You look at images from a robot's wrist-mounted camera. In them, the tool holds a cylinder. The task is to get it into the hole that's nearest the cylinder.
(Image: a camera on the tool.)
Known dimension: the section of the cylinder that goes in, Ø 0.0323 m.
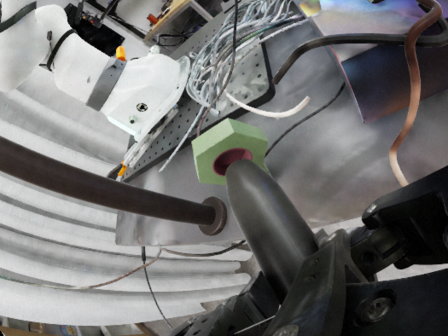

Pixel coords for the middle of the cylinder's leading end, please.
(239, 169)

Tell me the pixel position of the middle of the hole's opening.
(232, 163)

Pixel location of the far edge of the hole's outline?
(237, 173)

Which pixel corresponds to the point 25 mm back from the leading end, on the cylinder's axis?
(252, 193)

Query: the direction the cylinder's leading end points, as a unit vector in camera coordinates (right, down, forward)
[-0.43, -0.63, 0.64]

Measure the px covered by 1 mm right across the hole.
1.2

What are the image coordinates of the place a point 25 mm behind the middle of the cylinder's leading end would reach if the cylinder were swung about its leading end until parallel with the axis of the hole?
(250, 195)

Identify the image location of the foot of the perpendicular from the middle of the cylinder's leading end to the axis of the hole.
(236, 172)

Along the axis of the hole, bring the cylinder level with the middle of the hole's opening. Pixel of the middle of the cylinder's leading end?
(235, 160)

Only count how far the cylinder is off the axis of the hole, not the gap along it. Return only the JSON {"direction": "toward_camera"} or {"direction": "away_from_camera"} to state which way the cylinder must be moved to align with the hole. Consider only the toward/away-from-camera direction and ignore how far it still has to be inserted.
{"direction": "away_from_camera"}

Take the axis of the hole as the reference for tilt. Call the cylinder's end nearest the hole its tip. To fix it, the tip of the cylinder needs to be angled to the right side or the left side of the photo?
It needs to be angled to the right side.

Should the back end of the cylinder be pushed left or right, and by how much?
Left, 5°

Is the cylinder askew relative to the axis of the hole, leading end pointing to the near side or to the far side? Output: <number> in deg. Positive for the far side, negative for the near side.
+4

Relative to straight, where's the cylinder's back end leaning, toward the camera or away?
It's leaning toward the camera.
